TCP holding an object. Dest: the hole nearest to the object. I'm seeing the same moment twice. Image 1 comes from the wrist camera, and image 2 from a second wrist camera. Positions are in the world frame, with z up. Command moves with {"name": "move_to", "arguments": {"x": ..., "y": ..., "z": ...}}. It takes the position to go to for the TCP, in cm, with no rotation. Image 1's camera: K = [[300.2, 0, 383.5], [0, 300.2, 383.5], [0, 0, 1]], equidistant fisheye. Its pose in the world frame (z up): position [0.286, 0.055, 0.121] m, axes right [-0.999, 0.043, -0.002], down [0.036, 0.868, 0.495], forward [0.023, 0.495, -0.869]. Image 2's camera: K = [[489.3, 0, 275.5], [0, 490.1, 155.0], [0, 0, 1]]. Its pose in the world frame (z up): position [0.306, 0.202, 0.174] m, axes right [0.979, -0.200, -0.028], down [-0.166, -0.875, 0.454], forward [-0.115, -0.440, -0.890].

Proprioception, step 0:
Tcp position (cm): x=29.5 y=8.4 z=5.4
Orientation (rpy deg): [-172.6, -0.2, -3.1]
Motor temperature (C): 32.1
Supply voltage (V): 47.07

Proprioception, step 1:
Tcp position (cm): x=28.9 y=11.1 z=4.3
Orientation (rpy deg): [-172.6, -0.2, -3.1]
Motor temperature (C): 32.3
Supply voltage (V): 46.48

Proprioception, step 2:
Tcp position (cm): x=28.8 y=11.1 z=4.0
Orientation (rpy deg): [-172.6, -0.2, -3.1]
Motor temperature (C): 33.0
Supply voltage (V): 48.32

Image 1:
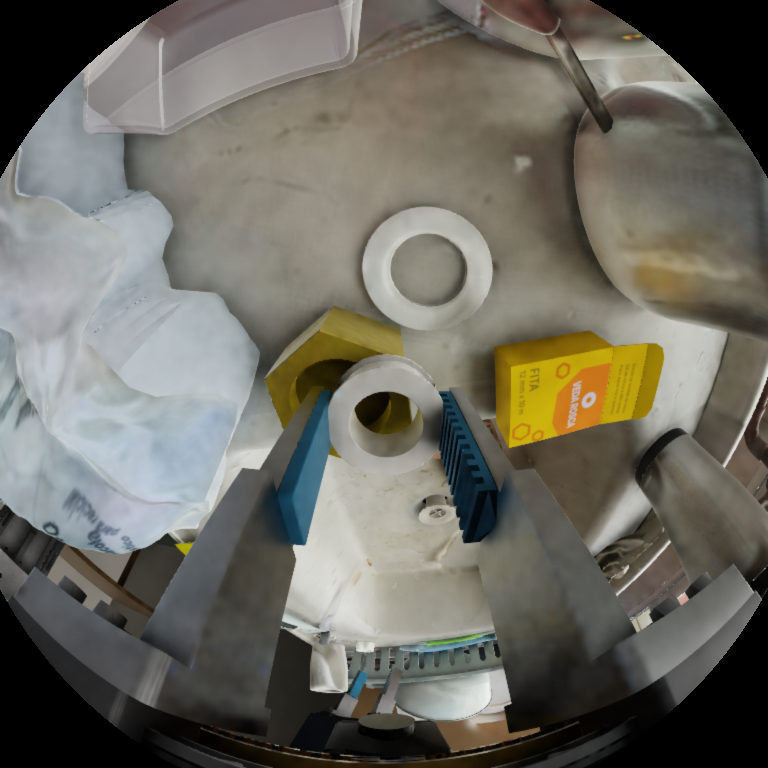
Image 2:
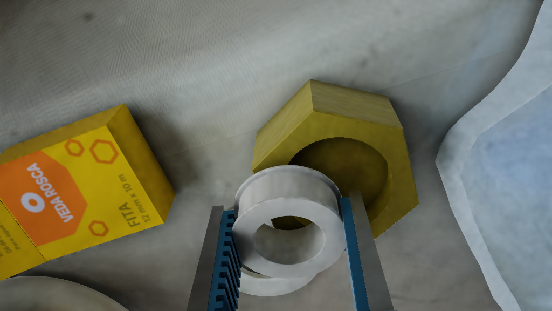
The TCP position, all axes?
x=28.8 y=11.1 z=4.0
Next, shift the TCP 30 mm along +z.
{"name": "move_to", "arguments": {"x": 28.8, "y": 11.1, "z": 7.0}}
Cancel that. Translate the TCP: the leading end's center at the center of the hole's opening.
{"name": "move_to", "arguments": {"x": 30.5, "y": 11.3, "z": 3.6}}
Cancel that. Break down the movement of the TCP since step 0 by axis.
x=-0.7 y=2.7 z=-1.4
